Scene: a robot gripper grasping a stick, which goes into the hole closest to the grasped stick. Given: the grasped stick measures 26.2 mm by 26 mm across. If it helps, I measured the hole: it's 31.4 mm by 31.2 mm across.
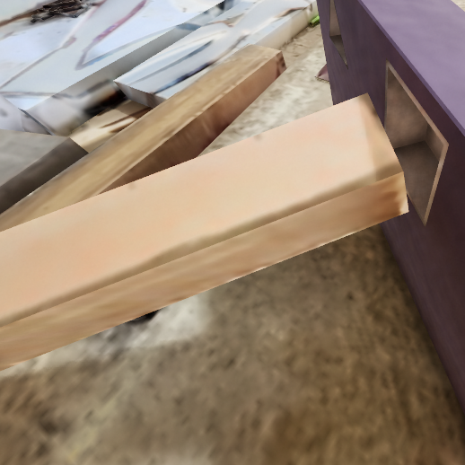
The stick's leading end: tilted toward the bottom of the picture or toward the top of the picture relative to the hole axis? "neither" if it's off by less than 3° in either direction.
up

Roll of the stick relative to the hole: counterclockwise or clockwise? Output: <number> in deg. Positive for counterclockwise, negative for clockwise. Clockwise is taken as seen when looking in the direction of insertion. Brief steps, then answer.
Across its leading end, its midline runs from [375, 124] to [406, 194]
Matched to the hole, that would run from [376, 128] to [406, 191]
So it's rolled about 8° clockwise
Answer: -8

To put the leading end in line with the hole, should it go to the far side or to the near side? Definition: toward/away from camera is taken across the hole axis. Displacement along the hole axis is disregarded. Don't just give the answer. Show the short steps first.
Leading end at [390, 157], hole at [407, 148]
Gap along the axis ≈ 4.7 mm
Pushed straight in, it lands at [404, 153]
Its miss has a component of 3.2 px to the far side
Scale that way ≈ 1.18 px/mm
Offset = 3.2 / 1.18 = 2.7 mm
Answer: near side

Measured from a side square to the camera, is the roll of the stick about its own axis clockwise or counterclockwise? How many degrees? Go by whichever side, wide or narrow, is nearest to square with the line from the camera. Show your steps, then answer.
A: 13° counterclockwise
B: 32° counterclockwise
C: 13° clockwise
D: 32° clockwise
Across its leading end, its midline runs from [375, 124] to [406, 194]
Square to the camera, that would run from [373, 113] to [405, 198]
So it's rolled about 32° counterclockwise
Answer: B

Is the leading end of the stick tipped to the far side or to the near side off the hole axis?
near side

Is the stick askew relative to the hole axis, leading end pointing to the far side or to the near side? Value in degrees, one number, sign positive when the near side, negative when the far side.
11
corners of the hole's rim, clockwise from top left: [388, 66], [443, 144], [423, 220], [385, 151]
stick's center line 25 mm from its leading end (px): [309, 188]
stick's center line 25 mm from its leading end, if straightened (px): [305, 181]
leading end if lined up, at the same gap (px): [391, 152]
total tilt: 12°
